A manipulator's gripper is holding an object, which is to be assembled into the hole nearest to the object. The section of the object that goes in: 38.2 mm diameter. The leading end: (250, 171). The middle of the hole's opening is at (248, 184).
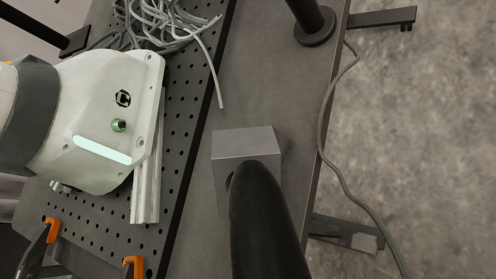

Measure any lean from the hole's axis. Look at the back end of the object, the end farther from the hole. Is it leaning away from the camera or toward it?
Away
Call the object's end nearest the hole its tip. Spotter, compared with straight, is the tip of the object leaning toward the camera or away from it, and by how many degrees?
Toward the camera, 2°
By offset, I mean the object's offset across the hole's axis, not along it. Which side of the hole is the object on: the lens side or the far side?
the lens side
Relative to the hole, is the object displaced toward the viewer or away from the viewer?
Toward the viewer
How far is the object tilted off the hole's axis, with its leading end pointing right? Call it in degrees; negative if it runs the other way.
-1
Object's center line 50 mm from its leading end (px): (259, 221)
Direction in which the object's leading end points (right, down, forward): [-0.11, -0.52, 0.85]
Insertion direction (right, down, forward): [-0.08, -0.50, 0.86]
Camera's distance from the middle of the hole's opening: 24.5 cm
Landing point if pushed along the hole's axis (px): (248, 160)
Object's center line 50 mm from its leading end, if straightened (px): (257, 220)
